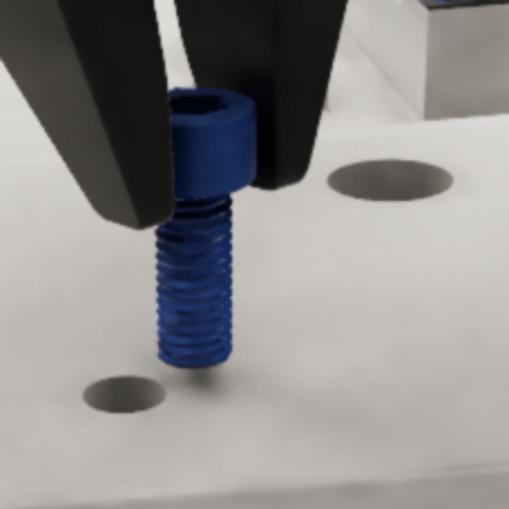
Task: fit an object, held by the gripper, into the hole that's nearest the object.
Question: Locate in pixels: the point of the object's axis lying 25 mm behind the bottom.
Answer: (191, 134)
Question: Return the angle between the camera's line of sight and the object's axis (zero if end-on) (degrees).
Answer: 64.7°
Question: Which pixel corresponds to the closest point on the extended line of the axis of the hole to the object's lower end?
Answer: (124, 370)
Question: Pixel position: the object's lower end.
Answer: (195, 355)
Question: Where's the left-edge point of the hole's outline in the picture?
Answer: (83, 394)
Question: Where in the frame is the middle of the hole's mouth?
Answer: (124, 393)
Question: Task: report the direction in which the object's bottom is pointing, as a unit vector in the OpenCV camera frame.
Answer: [0.07, 0.88, 0.46]
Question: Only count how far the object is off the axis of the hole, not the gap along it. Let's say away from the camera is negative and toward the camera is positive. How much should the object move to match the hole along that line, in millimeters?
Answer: +3.2 mm
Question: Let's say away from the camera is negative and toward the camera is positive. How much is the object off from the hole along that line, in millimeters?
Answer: -3.2 mm
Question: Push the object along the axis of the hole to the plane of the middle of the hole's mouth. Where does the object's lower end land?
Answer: (195, 378)
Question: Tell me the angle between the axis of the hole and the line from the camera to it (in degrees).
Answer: 63.6°
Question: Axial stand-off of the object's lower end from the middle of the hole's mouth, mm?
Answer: 2.8 mm
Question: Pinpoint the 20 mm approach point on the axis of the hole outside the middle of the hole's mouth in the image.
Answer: (118, 220)
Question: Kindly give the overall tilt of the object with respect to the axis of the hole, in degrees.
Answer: 0.0°
